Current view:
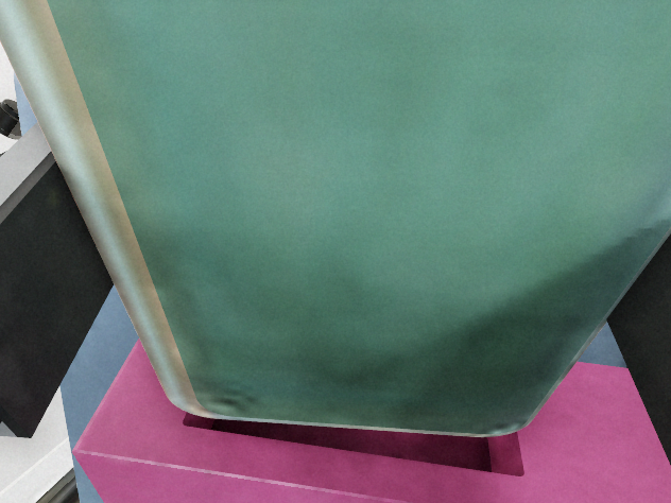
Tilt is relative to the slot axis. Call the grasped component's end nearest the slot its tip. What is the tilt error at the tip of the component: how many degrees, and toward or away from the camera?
6.2° away from the camera

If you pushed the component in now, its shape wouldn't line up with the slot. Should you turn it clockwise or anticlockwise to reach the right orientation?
Turn it clockwise.

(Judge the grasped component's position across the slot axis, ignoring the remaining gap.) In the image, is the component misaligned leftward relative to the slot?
Yes

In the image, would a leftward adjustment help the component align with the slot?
No
